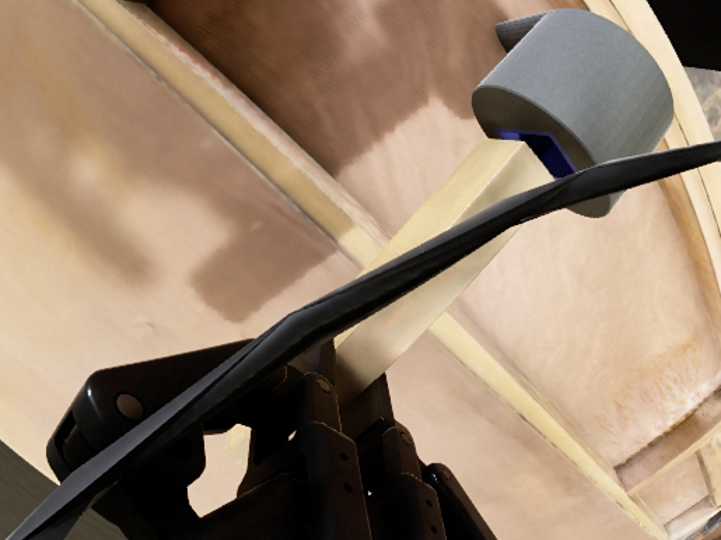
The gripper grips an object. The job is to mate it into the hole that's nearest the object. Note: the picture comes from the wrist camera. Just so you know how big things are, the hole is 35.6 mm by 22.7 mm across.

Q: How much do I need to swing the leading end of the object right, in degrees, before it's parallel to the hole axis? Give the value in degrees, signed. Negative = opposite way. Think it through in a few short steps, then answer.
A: Leading end at (518, 158)
50 mm back along its center line: (433, 255)
If it were straight, that would be at (431, 253)
The difference has a component of 2.5 px right
At about 2.66 px/mm, that's 2.5 / 2.66 = 0.9 mm
Its back end leans asin(0.9 / 50) = 1° that way, so its leading end points left
Answer: 1
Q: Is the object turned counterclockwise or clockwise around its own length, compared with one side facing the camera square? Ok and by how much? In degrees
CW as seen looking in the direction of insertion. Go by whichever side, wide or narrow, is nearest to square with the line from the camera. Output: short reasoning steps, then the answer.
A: Across its leading end, its midline runs from (501, 138) to (533, 177)
Square to the camera, that would run from (497, 140) to (538, 176)
So it's rolled about 25° clockwise
Answer: clockwise, 25 deg
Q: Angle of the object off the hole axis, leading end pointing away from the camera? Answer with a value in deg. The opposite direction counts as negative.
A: -1
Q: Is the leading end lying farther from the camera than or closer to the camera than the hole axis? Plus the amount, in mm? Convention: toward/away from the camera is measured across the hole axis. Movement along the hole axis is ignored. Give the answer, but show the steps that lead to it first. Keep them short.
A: Leading end at (518, 158), hole at (538, 155)
Gap along the axis ≈ 5.7 mm
Pushed straight in, it lands at (527, 148)
Its miss has a component of 2.2 px farther from the camera
Scale that way ≈ 0.9 px/mm
Offset = 2.2 / 0.9 = 2.4 mm
Answer: farther, 2.4 mm
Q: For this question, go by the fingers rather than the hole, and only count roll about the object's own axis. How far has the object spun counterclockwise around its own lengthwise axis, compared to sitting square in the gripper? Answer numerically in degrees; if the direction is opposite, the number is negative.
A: -2
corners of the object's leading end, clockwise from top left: (481, 137), (524, 140), (558, 183), (512, 172)
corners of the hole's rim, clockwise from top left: (498, 131), (549, 136), (581, 183), (529, 170)
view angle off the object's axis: 72 deg
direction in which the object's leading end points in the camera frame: [0.67, -0.74, -0.12]
